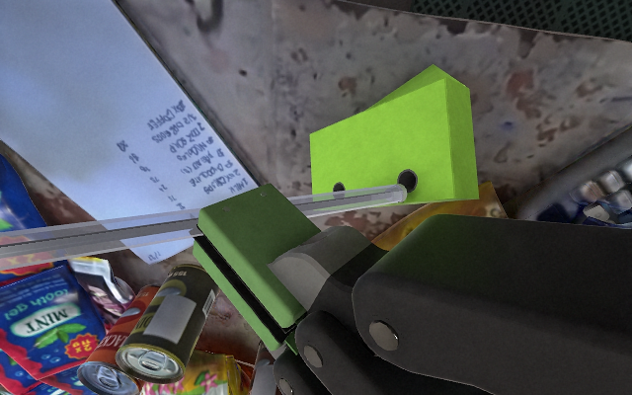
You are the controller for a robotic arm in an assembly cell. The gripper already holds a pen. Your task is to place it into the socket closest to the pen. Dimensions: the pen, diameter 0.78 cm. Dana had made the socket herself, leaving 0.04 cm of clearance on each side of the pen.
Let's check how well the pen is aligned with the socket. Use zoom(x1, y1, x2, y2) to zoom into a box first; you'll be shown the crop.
zoom(350, 120, 450, 220)
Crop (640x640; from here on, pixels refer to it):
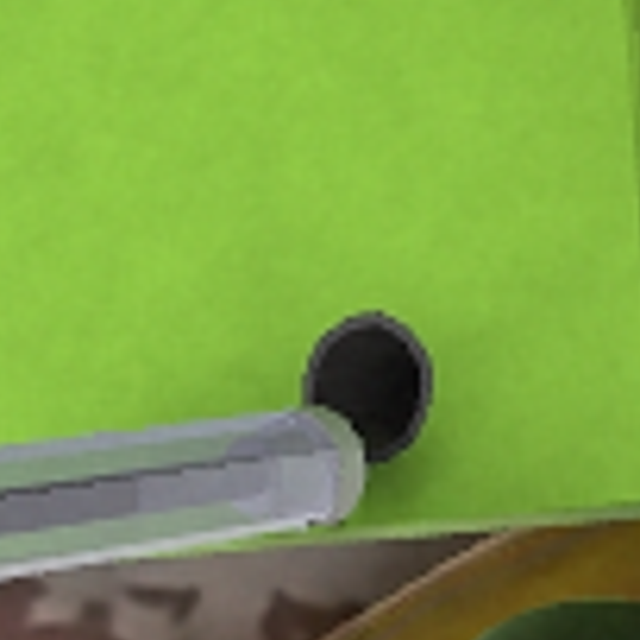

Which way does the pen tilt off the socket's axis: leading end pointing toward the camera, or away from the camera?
toward

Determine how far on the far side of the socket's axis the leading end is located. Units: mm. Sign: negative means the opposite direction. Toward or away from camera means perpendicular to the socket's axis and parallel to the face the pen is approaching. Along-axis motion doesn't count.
-0.7

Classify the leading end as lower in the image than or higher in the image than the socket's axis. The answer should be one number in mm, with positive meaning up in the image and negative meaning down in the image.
-5.1

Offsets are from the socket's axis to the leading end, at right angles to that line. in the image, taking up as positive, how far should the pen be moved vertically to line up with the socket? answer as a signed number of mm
+5.1 mm

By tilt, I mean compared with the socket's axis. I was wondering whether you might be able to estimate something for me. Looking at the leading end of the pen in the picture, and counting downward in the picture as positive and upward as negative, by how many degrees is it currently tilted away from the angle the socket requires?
-7°

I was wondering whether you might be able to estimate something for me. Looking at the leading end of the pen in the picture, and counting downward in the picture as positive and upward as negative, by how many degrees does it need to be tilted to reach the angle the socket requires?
+7°

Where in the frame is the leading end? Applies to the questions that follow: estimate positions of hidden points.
[325, 464]

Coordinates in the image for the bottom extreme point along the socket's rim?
[361, 454]

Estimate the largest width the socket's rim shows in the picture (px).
131 px

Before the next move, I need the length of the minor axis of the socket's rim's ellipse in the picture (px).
107 px

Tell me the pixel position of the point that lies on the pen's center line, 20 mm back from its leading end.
[100, 498]

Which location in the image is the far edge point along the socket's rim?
[311, 387]

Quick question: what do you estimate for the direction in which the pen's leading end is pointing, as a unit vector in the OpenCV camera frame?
[0.83, -0.11, 0.55]

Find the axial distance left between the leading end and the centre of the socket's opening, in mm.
4.9 mm

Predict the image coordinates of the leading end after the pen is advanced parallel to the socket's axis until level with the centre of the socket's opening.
[369, 466]
